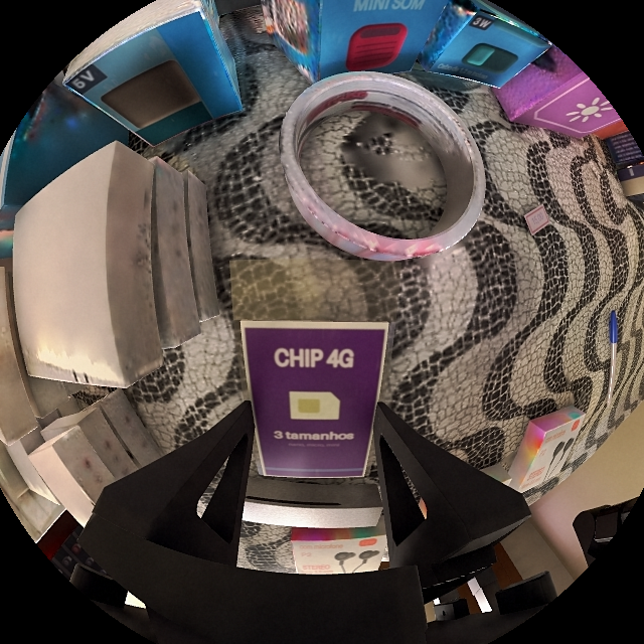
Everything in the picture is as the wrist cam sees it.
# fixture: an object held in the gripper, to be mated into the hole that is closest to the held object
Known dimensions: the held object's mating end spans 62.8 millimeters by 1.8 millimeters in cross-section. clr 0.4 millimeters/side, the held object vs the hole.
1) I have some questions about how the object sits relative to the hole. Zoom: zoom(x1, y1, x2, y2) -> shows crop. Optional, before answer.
zoom(170, 280, 510, 620)
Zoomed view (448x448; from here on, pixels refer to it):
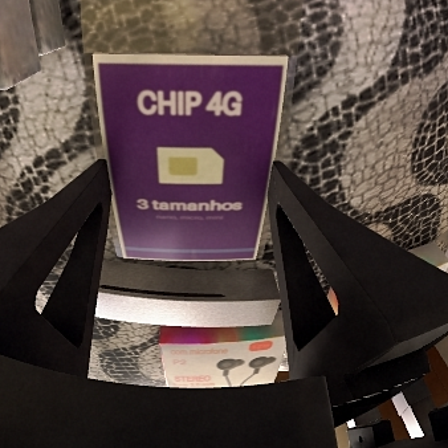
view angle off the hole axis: 38 deg
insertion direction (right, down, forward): [-0.07, 0.98, 0.17]
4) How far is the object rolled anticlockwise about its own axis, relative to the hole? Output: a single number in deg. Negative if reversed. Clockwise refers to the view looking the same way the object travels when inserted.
0
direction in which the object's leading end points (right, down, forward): [-0.02, 0.95, 0.31]
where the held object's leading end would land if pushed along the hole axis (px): (185, 299)
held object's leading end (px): (189, 259)
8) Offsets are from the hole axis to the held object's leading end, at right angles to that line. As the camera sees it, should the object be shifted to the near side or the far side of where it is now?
the far side
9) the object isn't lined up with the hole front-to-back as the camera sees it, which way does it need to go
back, away from the camera
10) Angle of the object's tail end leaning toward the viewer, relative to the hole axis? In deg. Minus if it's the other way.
8
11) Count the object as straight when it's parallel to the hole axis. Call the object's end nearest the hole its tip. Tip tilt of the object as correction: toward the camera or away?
As correction, the tip should be tilted 8° toward the camera.
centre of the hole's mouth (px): (161, 293)
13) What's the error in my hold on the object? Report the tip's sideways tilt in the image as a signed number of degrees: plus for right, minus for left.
3°
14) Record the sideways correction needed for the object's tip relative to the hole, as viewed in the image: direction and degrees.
Left, 3°
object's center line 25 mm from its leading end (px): (189, 221)
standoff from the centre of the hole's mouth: 30.2 mm
